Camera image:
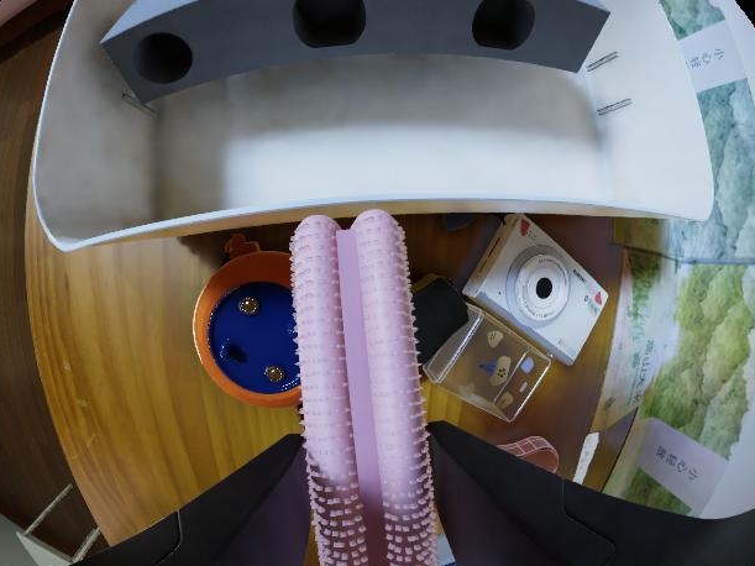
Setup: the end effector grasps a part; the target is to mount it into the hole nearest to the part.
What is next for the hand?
Shift the part 4 mm towards the camera. Then guide it straight in.

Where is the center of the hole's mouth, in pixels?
(329, 18)

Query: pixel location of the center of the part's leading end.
(346, 224)

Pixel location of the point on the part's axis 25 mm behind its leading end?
(355, 330)

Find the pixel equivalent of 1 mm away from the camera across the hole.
2.0

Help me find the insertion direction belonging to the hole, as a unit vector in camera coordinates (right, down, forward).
[-0.10, -0.96, 0.26]

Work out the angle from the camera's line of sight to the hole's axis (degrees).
26

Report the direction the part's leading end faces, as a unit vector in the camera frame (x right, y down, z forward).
[-0.10, -0.96, 0.24]

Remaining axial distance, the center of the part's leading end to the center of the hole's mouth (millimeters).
97 mm

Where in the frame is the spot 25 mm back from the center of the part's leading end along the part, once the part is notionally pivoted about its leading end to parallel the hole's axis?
(356, 330)

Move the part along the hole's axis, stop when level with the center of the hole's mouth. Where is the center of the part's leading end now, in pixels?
(330, 25)
